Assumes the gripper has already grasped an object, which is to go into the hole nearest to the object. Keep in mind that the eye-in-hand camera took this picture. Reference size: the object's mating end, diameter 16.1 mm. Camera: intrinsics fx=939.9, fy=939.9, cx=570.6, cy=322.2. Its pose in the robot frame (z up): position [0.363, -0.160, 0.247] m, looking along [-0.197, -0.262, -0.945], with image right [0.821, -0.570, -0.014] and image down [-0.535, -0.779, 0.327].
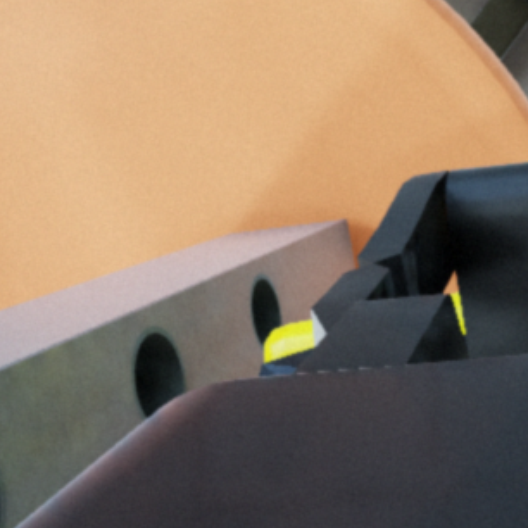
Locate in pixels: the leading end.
(269, 368)
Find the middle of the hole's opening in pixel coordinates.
(160, 380)
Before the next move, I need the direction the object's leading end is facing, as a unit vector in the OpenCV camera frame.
[-0.98, 0.17, -0.09]
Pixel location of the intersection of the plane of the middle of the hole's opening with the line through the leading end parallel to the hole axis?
(150, 382)
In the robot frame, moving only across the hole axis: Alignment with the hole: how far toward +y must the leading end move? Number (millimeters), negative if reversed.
-1
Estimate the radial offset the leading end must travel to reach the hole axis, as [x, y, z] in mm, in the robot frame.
[-0.6, -1.1, -3.7]
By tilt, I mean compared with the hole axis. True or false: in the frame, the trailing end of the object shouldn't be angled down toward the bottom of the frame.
False
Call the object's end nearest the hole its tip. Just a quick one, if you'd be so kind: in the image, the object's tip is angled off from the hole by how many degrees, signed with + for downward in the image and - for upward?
+4°
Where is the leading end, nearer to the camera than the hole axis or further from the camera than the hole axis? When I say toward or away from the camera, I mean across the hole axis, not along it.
Nearer
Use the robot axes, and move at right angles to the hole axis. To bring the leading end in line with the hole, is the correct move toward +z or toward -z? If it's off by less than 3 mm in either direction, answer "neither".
-z
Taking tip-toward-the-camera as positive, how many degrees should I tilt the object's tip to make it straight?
-8 degrees
